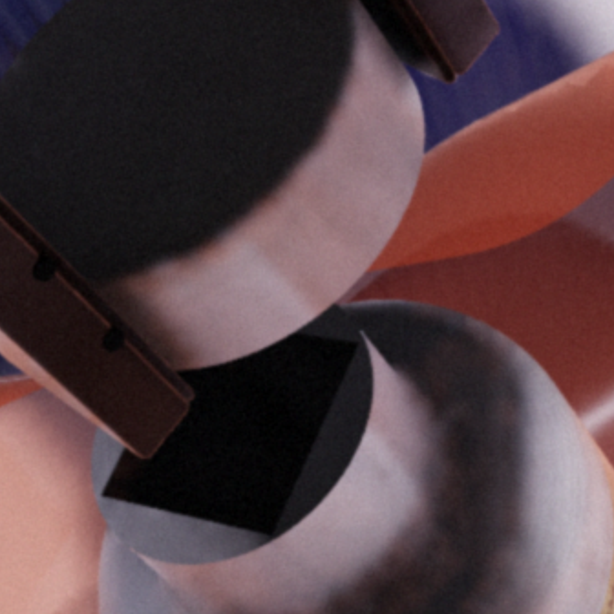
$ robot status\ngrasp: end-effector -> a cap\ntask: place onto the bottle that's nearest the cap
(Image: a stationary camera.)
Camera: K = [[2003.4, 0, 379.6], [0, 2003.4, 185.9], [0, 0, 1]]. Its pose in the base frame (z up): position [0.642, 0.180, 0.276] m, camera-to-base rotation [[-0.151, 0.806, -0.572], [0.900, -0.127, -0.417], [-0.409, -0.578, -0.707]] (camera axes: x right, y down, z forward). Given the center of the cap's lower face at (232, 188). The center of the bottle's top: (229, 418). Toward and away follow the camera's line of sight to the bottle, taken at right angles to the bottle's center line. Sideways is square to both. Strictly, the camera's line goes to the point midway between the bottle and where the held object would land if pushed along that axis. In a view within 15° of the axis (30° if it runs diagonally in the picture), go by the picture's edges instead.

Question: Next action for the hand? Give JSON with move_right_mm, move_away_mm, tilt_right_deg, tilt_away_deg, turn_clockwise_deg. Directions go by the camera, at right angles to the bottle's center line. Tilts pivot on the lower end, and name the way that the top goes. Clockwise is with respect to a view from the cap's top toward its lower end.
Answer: {"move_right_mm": -14.5, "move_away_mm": -5.2, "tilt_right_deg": 1, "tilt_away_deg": 0, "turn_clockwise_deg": 0}
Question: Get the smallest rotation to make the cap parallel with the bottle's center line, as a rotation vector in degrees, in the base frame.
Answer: [-1, -1, 0]
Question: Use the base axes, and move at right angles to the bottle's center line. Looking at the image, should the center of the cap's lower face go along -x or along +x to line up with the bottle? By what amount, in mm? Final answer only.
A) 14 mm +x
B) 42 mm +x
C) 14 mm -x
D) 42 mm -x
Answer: A
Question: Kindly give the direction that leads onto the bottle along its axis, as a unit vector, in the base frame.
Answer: [0.00, 0.00, -1.00]
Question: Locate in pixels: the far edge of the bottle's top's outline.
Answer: (159, 331)
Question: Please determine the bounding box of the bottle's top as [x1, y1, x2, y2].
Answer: [91, 286, 373, 562]
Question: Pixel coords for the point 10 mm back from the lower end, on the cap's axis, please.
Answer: (179, 124)
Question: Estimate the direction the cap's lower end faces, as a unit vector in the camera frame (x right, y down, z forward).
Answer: [0.42, 0.57, 0.71]
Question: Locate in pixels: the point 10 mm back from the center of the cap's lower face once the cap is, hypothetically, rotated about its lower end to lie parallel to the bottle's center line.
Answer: (181, 123)
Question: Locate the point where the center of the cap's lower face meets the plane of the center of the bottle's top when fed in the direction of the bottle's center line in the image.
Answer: (316, 292)
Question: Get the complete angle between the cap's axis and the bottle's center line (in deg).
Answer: 1
